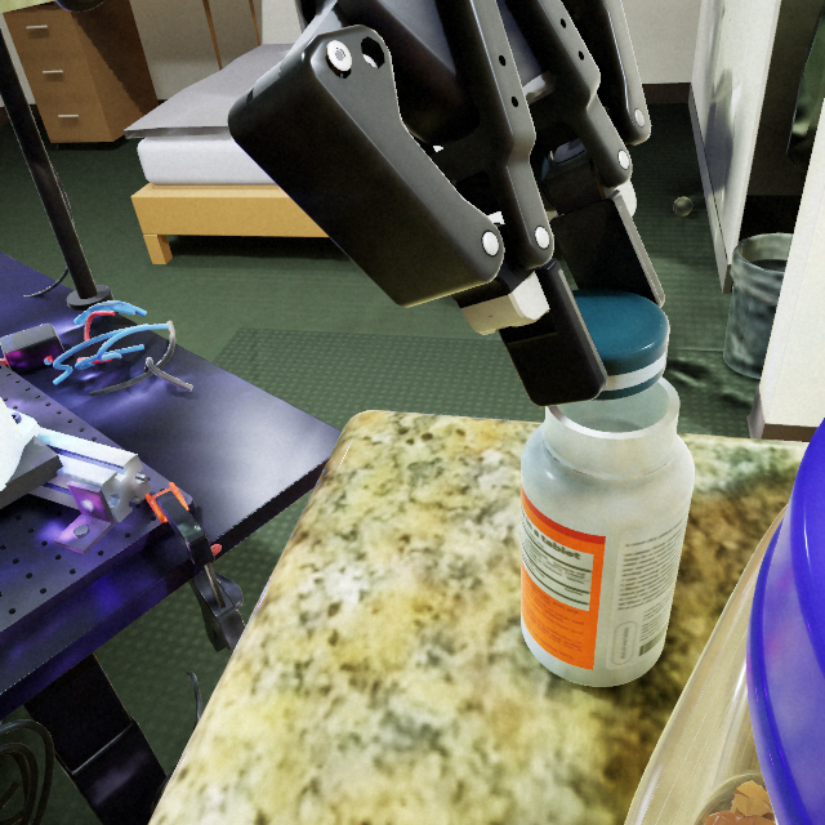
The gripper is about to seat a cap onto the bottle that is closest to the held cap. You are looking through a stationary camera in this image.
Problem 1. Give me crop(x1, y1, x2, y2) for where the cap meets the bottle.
crop(460, 270, 740, 550)
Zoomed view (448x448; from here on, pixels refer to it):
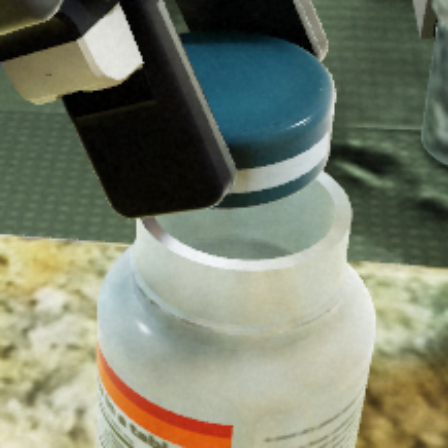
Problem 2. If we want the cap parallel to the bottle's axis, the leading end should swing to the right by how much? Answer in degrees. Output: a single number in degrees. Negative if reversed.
-1
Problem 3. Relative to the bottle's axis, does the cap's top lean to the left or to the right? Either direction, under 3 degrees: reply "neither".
neither
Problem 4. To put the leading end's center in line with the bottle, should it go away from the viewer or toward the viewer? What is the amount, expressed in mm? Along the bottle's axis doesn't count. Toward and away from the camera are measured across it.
toward, 10.2 mm
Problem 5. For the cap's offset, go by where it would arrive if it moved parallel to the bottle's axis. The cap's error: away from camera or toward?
Away from the camera.
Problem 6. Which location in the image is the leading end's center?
(214, 146)
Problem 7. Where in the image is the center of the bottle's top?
(242, 204)
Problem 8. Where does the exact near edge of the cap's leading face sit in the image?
(208, 210)
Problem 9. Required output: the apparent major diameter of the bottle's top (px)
215 px
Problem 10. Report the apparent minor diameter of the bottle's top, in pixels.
122 px
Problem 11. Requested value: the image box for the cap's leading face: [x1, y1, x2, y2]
[105, 91, 328, 210]
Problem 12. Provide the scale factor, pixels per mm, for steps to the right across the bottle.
5.9
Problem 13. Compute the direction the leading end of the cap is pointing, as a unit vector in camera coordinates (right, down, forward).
[0.10, 0.80, 0.60]
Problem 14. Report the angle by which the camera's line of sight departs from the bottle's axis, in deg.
54 degrees
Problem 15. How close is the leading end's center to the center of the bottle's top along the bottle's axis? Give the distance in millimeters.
5.1 mm
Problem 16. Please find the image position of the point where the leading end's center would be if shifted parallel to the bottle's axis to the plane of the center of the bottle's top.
(213, 170)
